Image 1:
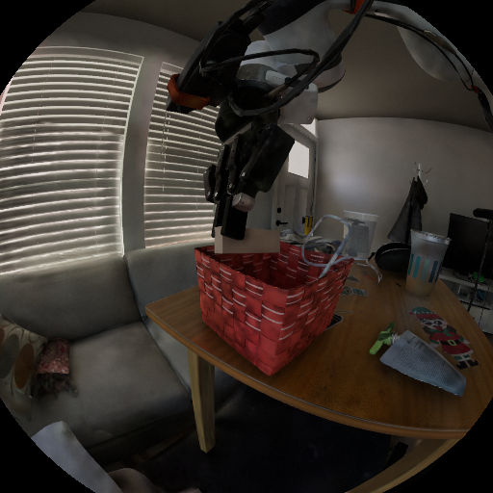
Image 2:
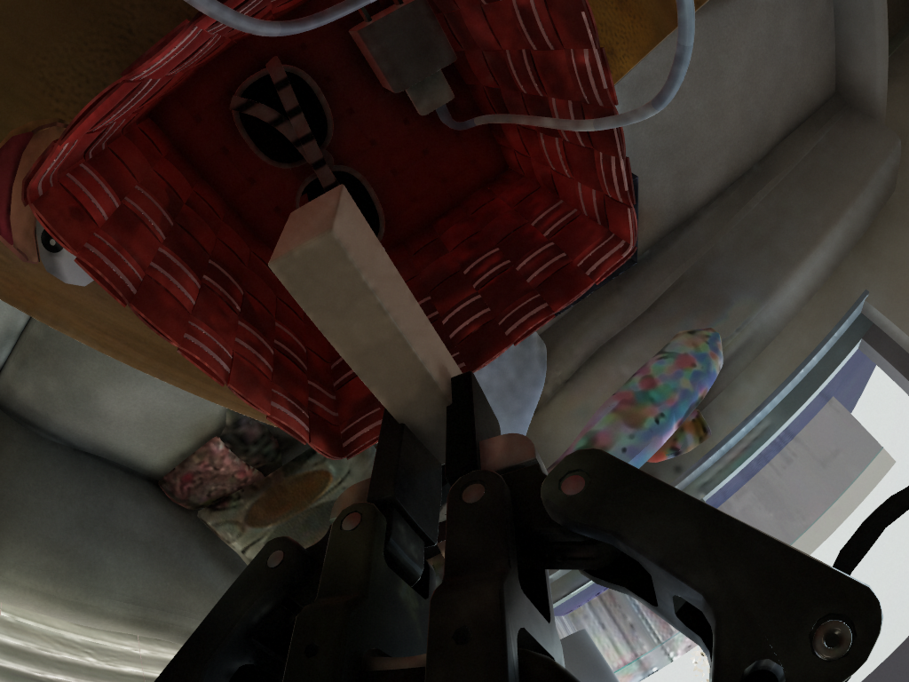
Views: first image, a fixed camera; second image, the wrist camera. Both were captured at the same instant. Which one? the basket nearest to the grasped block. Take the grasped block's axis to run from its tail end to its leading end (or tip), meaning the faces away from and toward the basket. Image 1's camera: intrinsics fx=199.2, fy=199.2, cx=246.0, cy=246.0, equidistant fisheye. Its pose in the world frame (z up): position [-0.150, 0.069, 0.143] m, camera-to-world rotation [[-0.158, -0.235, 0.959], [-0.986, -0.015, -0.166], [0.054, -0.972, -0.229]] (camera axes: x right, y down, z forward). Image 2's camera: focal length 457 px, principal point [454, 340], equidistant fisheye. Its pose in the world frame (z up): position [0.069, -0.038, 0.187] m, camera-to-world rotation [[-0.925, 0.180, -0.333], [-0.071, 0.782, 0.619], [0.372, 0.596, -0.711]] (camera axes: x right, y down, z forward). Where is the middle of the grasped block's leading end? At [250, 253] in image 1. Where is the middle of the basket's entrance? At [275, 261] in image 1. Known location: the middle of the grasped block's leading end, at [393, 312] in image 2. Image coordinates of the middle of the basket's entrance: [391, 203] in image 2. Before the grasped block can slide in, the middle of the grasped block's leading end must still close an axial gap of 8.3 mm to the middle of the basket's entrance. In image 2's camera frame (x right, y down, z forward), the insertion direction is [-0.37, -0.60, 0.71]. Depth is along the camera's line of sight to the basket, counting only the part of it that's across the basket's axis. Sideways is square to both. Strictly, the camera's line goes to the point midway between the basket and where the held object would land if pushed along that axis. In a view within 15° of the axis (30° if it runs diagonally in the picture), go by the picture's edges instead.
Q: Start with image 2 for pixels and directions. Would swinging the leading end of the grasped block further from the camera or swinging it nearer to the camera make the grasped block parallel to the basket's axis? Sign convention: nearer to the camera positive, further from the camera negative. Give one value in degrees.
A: +6
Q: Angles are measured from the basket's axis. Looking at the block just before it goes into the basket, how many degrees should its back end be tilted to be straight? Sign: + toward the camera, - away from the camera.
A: -6°
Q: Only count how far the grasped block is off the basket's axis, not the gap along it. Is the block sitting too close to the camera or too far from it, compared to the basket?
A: Too far
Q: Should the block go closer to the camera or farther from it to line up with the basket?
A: Closer
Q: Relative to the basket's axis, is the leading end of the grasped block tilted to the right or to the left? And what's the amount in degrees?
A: 14 deg right
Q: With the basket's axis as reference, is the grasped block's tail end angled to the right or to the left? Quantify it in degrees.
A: 14 deg left
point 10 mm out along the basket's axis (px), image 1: [276, 252]
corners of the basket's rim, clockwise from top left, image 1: [194, 254], [272, 243], [353, 266], [284, 303]
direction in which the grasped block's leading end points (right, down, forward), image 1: [0.00, 1.00, -0.02]
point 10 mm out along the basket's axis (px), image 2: [403, 218]
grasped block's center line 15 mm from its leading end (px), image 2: [394, 349]
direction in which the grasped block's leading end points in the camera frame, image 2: [-0.12, -0.63, 0.76]
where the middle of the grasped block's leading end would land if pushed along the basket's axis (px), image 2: [385, 296]
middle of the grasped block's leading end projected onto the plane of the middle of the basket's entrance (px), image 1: [249, 260]
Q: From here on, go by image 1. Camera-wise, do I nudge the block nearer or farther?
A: farther
